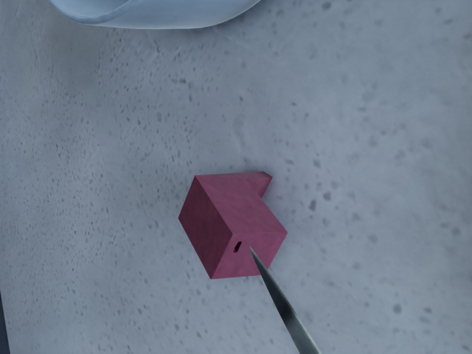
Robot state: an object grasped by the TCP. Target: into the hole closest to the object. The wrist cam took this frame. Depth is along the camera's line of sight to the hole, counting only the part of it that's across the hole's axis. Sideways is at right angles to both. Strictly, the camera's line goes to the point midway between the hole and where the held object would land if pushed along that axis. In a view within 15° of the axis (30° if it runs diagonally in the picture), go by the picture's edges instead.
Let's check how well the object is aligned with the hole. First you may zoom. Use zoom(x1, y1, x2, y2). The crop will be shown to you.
zoom(190, 210, 320, 340)
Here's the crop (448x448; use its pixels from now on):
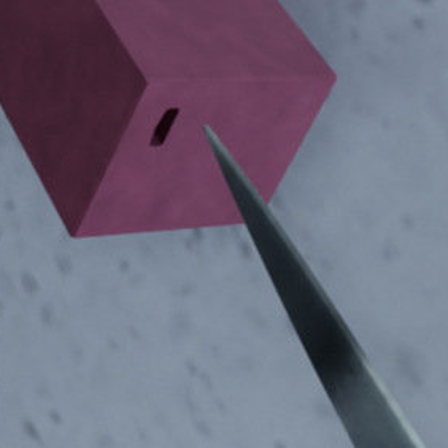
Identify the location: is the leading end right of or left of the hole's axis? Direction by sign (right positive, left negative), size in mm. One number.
+3.7
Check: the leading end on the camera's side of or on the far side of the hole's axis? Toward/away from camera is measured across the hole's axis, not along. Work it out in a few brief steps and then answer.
Leading end at (204, 124), hole at (163, 127)
Gap along the axis ≈ 7.1 mm
Pushed straight in, it lands at (173, 77)
Its miss has a component of 36.4 px towards the camera
Scale that way ≈ 5.91 px/mm
Offset = 36.4 / 5.91 = 6.2 mm
Answer: camera's side
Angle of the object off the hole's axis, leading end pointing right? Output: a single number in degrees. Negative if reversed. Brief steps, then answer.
Leading end at (204, 124)
30 mm back along its center line: (343, 375)
If it were straight, that would be at (367, 368)
The difference has a component of 23.7 px left
At about 11.98 px/mm, that's 23.7 / 11.98 = 2.0 mm
Its rear end leans asin(2.0 / 30) = 4° that way, so its leading end points right
Answer: +4
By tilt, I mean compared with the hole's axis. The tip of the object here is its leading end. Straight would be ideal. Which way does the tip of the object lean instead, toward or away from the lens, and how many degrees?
Away from the lens, 3°
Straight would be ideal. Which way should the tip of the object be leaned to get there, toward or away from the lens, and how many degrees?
Toward the lens, 3°
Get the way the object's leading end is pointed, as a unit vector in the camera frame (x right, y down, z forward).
[-0.36, -0.58, 0.73]
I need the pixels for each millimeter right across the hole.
9.6
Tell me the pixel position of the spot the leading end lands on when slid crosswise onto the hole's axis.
(193, 175)
